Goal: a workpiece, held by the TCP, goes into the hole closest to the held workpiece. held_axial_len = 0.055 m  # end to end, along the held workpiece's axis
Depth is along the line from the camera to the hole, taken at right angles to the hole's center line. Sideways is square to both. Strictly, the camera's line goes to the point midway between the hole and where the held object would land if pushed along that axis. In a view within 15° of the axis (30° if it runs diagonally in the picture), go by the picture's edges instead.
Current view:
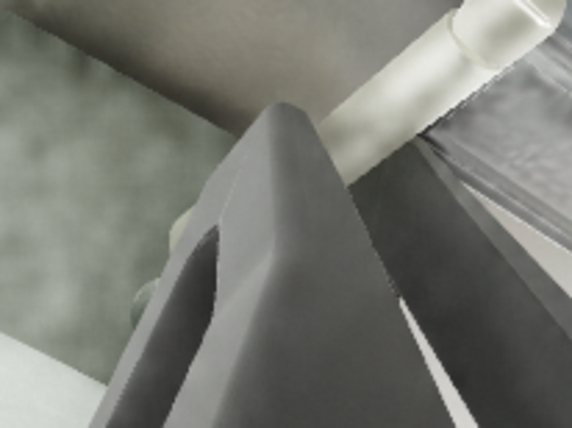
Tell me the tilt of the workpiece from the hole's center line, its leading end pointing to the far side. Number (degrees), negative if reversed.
2

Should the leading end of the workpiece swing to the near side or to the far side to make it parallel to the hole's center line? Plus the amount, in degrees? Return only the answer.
2° to the near side
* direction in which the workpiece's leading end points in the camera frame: [-0.54, 0.46, 0.70]
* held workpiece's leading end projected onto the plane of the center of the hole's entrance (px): (201, 263)
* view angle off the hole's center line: 34°

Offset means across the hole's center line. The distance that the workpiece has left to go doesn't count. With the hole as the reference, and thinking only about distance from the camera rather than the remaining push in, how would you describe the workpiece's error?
Further from the camera than the target
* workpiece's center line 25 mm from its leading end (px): (319, 161)
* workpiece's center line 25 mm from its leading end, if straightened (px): (292, 132)
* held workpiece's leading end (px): (206, 256)

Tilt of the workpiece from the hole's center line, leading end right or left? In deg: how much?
9° left

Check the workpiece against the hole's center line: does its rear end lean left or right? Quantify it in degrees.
9° right
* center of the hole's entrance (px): (195, 327)
